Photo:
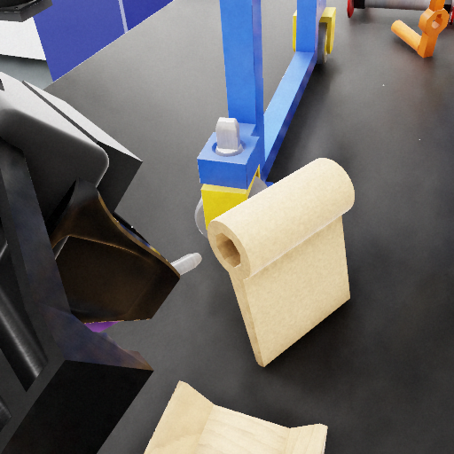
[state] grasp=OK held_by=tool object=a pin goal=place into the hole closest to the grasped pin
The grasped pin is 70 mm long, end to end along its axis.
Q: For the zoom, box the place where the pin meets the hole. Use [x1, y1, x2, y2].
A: [160, 190, 270, 300]
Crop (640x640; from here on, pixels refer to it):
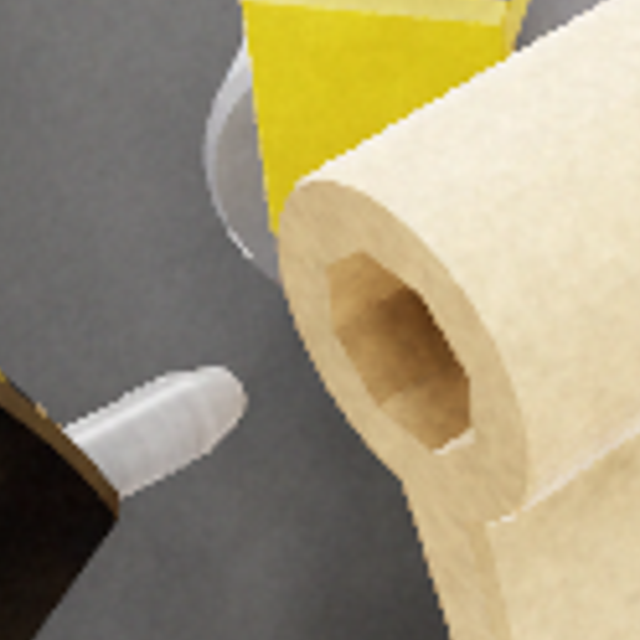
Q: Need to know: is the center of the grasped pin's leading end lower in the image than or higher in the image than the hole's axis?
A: higher
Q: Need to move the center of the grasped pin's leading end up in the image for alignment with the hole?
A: no
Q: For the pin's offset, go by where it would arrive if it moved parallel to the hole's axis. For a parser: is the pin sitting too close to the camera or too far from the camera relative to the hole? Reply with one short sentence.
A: It is too far from the camera.
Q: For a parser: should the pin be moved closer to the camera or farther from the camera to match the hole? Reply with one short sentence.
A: It should be moved closer to the camera.
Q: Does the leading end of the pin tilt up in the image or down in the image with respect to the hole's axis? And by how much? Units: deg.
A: down, 4°
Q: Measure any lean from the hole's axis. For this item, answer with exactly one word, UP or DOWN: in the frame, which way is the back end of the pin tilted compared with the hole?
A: UP
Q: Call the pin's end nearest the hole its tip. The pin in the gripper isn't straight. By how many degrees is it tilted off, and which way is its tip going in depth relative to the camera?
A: 2°, tip away from the camera
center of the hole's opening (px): (398, 353)
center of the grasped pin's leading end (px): (232, 390)
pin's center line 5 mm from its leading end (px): (173, 421)
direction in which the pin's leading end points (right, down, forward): [0.78, -0.40, 0.48]
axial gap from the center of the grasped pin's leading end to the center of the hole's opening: 0.9 cm
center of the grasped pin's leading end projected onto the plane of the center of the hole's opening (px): (332, 327)
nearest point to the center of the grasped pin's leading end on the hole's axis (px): (296, 418)
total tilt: 4°
